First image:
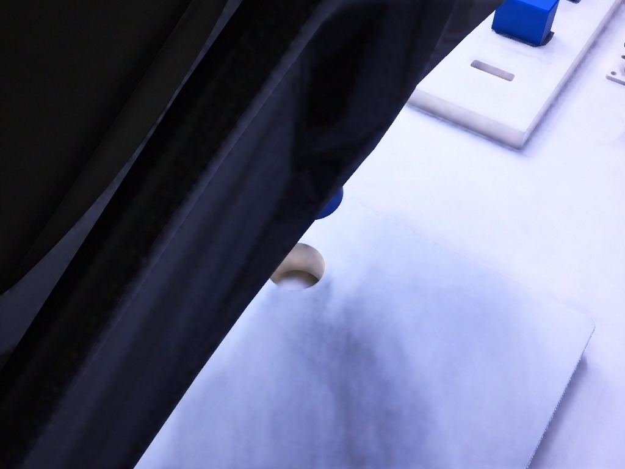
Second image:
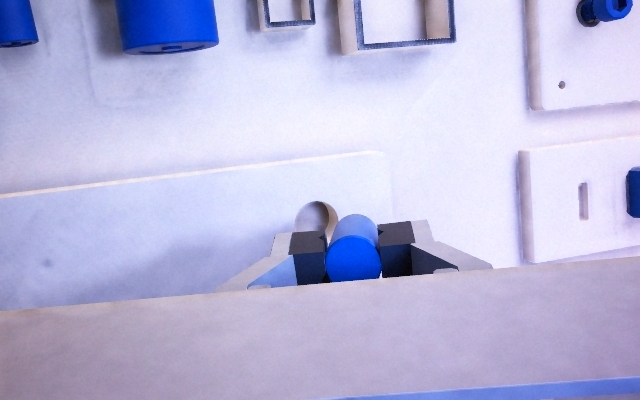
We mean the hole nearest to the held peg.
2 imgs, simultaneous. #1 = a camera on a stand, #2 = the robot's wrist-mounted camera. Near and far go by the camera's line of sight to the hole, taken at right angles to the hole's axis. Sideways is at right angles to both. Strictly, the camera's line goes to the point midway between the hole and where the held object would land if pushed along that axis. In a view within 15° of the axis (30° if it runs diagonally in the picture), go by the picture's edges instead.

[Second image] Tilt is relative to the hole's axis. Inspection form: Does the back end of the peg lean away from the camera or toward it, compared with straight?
The back end leans 16.7° toward the camera.

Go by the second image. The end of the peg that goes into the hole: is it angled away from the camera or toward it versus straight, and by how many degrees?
Away from the camera, 16.7°

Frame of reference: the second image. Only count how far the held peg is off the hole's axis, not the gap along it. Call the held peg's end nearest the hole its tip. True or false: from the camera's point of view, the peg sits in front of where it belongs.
False

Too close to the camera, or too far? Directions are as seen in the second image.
Too far.

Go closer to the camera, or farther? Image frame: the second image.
Closer.
